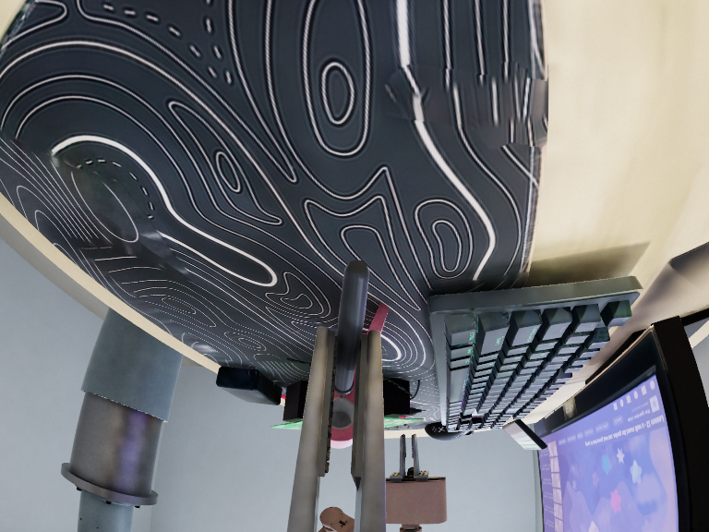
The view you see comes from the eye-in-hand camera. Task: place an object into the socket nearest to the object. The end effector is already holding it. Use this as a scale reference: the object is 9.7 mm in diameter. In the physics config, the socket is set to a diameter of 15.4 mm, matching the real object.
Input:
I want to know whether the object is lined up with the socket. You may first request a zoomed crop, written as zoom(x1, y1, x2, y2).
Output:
zoom(300, 350, 400, 450)
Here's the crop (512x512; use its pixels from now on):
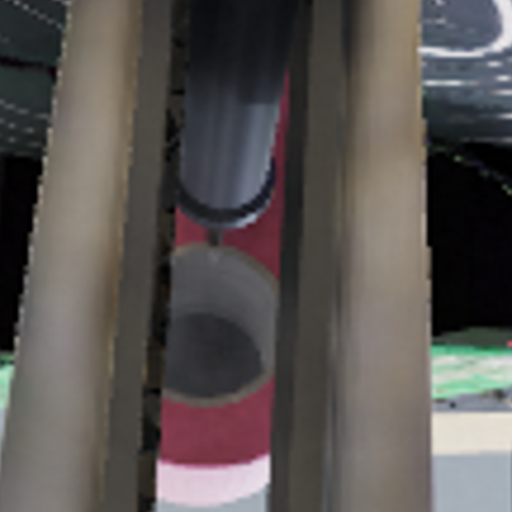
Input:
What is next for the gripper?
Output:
Tilt the object's tail end 7° down in the image, pivoting on its leading end. Shift the object 8.2 mm down in the image. Then push it straight in.
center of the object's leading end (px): [213, 245]
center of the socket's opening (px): [204, 324]
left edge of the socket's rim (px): [127, 321]
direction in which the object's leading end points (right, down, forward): [-0.07, 0.68, 0.73]
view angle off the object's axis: 20°
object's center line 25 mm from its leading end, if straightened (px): [219, 183]
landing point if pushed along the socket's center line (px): [213, 247]
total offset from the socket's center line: 8.2 mm
